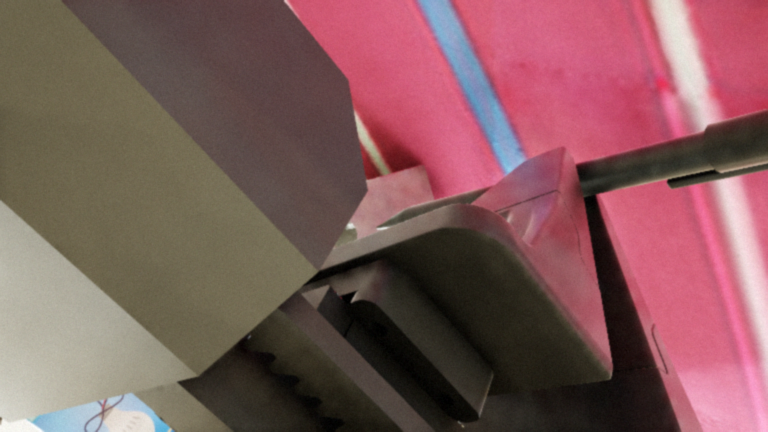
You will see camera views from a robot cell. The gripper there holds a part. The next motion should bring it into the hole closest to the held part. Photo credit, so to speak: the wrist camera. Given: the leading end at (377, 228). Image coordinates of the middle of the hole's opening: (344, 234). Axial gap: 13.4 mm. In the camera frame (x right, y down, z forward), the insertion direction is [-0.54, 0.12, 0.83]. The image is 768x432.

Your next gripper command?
Tilt the part's rear end 6.4° to the near side, pivoting on its leading end. Move the part 3 mm to the near side. Then push it straight in.

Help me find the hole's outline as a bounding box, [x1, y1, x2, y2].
[330, 219, 357, 249]

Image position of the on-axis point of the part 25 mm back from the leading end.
(435, 214)

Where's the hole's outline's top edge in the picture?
(341, 219)

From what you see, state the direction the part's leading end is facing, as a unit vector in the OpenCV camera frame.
[-0.62, 0.16, 0.77]

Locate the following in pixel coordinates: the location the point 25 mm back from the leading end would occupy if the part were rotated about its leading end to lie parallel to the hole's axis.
(428, 217)

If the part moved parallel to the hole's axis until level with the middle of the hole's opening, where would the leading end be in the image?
(353, 232)
